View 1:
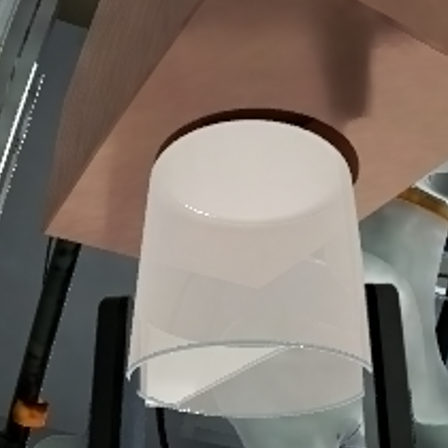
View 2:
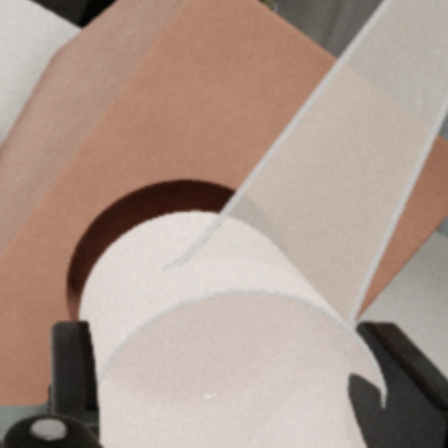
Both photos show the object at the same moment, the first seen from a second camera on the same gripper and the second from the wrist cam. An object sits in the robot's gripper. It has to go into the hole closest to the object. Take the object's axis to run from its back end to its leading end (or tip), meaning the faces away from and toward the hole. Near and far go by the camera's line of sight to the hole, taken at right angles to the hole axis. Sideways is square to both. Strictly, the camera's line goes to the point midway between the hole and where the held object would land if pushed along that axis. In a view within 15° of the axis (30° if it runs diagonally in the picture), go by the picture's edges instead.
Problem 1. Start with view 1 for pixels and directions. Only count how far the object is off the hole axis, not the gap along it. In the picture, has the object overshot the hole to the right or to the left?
It has overshot to the left.
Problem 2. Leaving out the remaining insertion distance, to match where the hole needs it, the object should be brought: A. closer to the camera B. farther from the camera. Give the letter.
B
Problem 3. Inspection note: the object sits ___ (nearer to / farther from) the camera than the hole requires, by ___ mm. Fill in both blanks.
Nearer to, 3.4 mm
